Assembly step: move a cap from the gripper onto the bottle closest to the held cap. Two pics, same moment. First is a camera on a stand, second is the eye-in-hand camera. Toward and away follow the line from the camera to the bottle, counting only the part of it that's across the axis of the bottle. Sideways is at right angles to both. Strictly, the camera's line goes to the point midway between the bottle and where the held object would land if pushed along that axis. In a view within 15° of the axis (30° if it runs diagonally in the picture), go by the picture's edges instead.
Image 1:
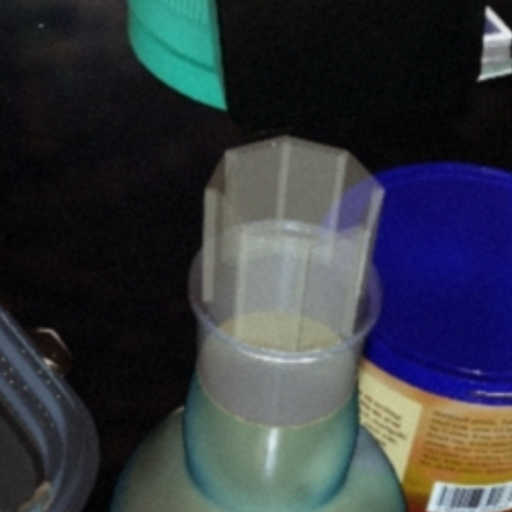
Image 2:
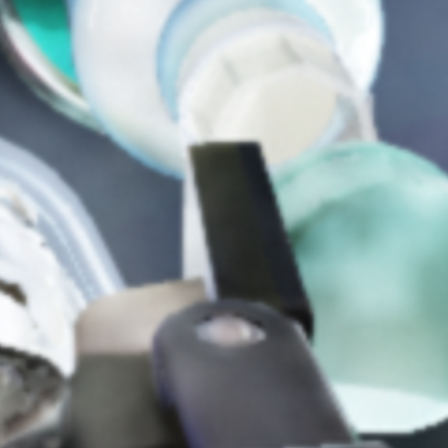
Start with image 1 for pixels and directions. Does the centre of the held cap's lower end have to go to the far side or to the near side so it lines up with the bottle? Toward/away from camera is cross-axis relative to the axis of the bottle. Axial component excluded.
far side

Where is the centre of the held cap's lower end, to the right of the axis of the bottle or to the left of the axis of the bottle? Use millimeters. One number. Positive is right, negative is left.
-5.0

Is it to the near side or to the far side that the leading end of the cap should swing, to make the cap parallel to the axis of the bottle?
far side

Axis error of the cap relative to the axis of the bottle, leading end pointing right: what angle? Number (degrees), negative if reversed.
-4

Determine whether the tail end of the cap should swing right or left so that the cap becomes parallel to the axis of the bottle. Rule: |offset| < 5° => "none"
none
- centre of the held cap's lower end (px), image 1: (260, 47)
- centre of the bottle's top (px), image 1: (296, 189)
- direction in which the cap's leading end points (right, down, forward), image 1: [-0.21, 0.67, 0.71]
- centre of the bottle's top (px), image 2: (293, 150)
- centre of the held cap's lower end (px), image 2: (350, 255)
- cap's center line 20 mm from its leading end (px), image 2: (388, 310)
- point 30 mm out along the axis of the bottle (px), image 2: (339, 232)
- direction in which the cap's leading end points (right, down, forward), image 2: [-0.02, -0.24, 0.97]
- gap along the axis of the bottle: 20.0 mm
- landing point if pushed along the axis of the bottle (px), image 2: (319, 199)
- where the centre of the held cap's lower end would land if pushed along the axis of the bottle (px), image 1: (249, 209)

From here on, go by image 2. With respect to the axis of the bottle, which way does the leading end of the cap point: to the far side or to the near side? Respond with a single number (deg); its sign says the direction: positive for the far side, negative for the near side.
4
